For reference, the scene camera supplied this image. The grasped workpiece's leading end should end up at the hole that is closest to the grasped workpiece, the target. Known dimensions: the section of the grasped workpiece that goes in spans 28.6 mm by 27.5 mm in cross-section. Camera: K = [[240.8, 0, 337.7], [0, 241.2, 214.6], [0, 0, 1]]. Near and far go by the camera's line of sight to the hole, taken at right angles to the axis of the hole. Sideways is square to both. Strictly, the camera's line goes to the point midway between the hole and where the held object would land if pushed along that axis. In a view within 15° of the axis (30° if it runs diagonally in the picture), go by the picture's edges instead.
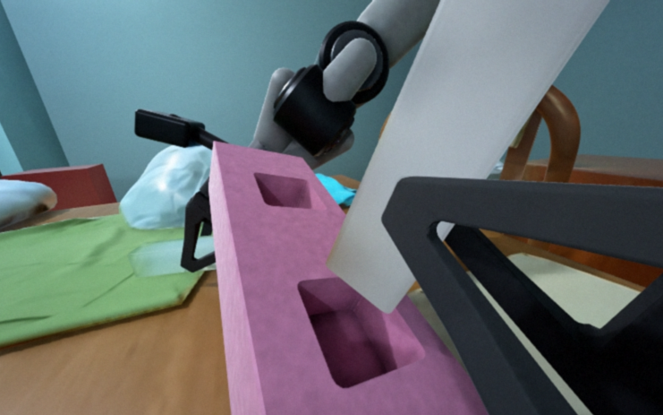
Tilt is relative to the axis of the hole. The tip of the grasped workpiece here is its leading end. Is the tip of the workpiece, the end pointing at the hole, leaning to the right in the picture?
Yes
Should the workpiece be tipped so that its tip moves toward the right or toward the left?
Its tip should move toward the left.
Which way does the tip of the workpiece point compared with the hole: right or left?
Right
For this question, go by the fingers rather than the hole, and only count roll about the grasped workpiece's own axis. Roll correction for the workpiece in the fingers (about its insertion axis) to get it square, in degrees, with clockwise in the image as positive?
11°
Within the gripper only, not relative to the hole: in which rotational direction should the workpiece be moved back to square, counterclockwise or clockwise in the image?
Clockwise
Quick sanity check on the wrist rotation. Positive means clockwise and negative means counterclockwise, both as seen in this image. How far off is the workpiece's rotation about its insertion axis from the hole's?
-27°
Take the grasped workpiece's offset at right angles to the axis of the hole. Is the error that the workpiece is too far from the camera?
Yes
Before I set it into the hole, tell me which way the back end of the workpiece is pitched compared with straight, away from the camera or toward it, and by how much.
Away from the camera by 2°
